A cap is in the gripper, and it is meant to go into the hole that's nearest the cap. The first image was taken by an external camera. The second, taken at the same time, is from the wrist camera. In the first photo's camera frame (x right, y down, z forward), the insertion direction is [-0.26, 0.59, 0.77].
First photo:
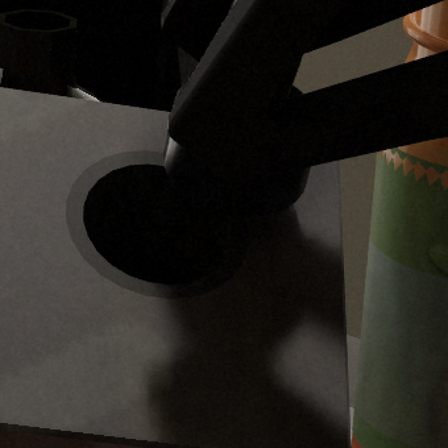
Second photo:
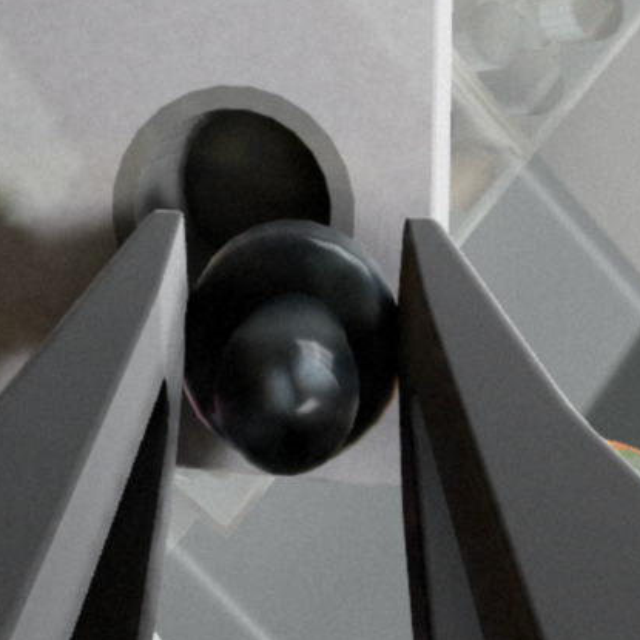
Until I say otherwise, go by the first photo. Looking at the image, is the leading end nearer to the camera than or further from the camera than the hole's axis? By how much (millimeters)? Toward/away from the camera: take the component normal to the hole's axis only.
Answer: 10.7 mm further
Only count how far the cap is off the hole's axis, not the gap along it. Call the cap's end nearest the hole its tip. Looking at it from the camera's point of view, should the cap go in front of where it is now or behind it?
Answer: front
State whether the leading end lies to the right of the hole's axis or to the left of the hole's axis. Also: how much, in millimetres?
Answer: 8.2 mm right
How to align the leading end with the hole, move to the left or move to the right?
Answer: Left
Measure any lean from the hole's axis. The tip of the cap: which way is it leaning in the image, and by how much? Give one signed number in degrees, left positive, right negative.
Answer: -6°
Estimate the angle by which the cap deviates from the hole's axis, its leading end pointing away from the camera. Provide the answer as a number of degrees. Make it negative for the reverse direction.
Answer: -8
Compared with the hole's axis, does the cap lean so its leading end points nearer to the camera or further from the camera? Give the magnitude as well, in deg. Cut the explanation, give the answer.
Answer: 8 deg nearer
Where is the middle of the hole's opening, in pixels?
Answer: (157, 223)
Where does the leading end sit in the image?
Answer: (234, 171)
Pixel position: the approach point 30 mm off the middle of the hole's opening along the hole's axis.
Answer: (202, 94)
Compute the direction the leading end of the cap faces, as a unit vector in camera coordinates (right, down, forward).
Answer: [-0.19, 0.71, 0.68]
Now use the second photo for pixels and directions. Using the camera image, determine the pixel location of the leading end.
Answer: (292, 323)
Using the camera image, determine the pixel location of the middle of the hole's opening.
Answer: (231, 210)
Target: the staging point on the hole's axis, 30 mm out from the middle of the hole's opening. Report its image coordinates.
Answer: (152, 265)
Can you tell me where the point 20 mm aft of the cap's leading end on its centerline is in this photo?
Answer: (288, 368)
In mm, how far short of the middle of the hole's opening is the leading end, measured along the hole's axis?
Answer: 4.7 mm
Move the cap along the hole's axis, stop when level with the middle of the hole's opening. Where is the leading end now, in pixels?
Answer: (300, 312)
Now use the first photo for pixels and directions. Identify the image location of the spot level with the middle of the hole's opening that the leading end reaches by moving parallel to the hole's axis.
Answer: (227, 191)
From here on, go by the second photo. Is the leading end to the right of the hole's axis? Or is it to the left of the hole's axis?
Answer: Right
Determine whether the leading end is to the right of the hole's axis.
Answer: Yes
